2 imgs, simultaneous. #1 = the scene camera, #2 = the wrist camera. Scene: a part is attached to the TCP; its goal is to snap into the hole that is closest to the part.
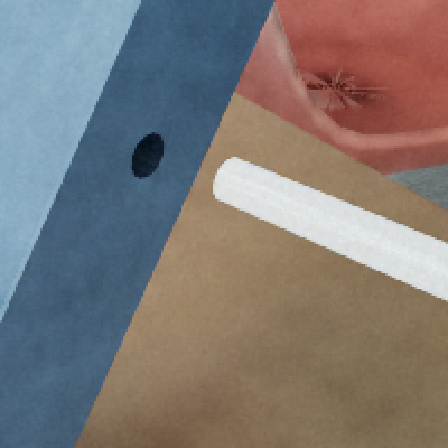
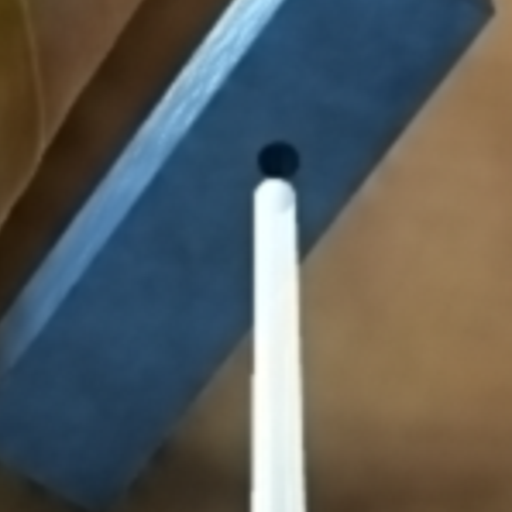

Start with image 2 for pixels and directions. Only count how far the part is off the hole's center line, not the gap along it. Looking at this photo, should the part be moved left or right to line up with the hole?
It should be moved right.
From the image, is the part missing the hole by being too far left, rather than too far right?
Yes
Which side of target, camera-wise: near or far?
Near.
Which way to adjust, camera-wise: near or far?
Far.
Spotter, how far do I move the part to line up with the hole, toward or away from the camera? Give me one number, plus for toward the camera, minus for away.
-2.3 mm
